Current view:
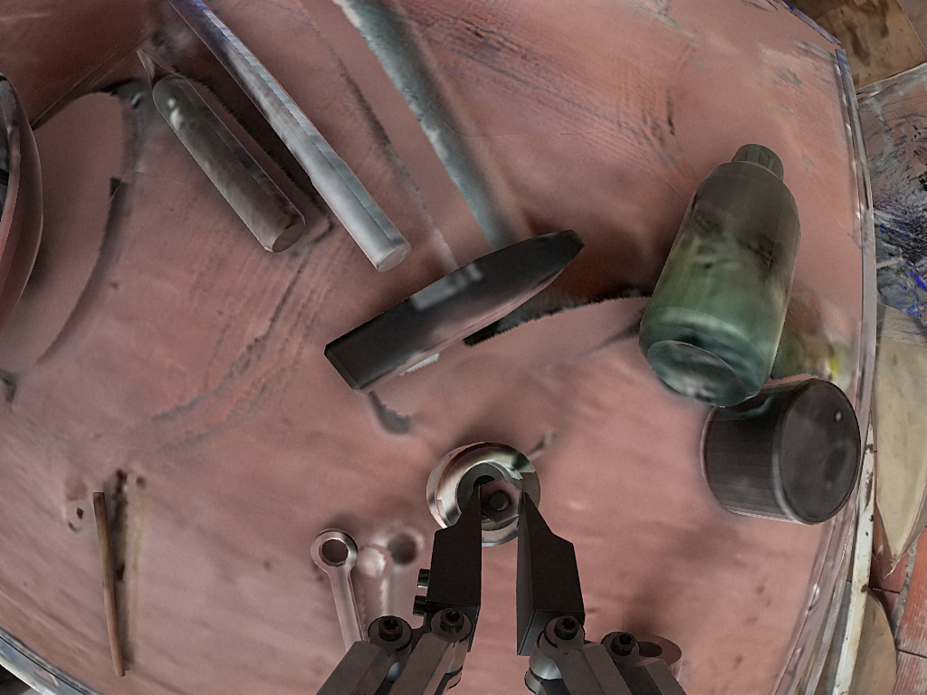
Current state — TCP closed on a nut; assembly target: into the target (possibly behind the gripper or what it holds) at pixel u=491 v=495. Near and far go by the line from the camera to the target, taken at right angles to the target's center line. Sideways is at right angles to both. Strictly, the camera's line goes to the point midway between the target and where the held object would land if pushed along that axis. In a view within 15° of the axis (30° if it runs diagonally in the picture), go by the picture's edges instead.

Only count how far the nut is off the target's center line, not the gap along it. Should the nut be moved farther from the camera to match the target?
No
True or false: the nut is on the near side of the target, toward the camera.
False
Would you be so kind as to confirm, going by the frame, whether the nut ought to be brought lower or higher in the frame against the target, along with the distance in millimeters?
Higher, 0.7 mm
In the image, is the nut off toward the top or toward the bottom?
Bottom
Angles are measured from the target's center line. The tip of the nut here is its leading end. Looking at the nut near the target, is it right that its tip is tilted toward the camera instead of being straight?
No
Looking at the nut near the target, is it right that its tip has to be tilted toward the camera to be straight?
Yes
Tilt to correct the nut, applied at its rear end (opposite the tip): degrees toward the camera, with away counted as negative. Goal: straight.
-11°
